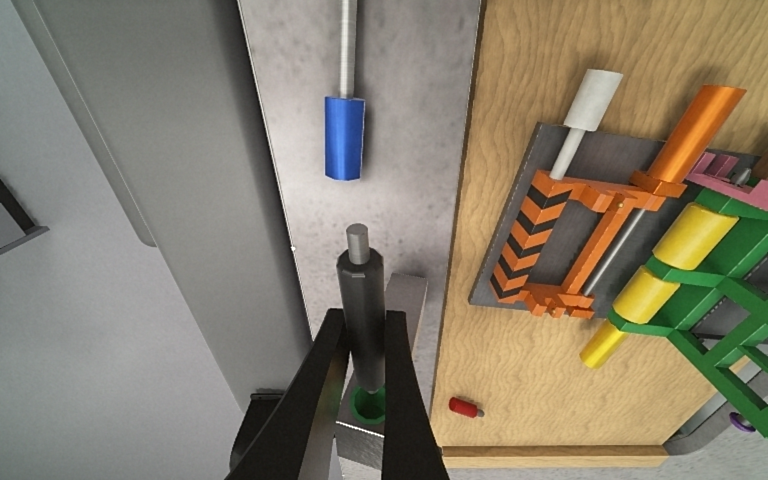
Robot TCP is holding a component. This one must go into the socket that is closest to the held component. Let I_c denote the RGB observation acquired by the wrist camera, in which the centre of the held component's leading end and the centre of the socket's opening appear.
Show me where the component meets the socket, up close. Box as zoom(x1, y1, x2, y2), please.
zoom(280, 260, 470, 450)
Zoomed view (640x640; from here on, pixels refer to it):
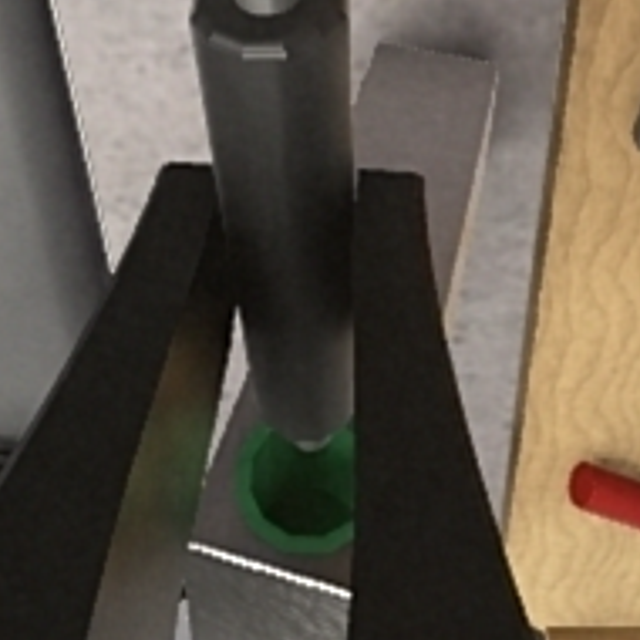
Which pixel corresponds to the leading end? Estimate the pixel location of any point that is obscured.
[311, 429]
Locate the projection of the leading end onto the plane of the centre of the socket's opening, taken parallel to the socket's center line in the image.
[311, 461]
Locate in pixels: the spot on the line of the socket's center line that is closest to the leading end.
[310, 442]
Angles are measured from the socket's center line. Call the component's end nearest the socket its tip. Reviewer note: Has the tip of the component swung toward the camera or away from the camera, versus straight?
The tip has swung 6° away from the camera.
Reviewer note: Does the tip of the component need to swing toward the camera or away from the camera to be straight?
The tip needs to swing 6° toward the camera.
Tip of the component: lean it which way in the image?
Left
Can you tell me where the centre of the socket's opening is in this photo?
[309, 474]
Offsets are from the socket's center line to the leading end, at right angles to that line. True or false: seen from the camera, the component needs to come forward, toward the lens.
True
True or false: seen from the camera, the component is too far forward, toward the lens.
False
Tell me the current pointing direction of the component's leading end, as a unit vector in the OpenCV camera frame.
[0.02, 0.79, 0.62]
